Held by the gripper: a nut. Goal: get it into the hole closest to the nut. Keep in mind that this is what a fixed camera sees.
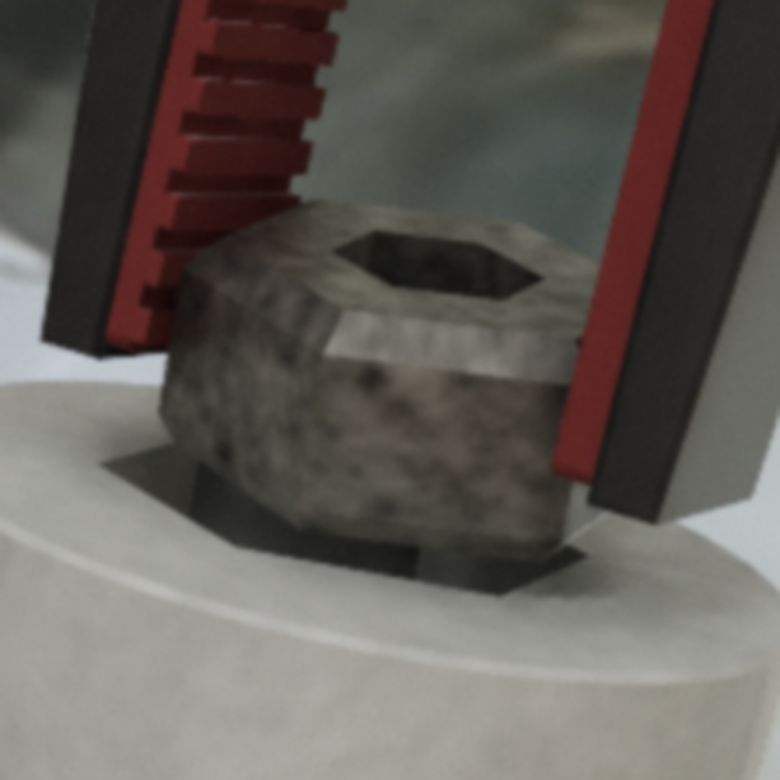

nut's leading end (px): (400, 471)
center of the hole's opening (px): (342, 510)
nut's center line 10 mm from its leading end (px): (424, 339)
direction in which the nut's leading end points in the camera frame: [-0.11, 0.94, 0.32]
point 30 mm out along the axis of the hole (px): (433, 101)
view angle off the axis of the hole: 76 degrees
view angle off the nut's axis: 70 degrees
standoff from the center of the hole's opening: 4 mm
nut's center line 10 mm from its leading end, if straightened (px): (430, 336)
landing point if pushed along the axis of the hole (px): (388, 524)

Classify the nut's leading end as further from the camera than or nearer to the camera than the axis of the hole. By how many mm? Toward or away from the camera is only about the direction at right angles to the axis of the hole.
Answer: 1 mm nearer

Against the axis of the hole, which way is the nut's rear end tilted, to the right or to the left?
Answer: left

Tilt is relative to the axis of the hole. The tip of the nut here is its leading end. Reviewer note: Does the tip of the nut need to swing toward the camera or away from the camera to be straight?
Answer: The tip needs to swing 7° toward the camera.

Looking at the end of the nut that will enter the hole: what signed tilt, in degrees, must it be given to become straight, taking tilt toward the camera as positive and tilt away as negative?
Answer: 7°
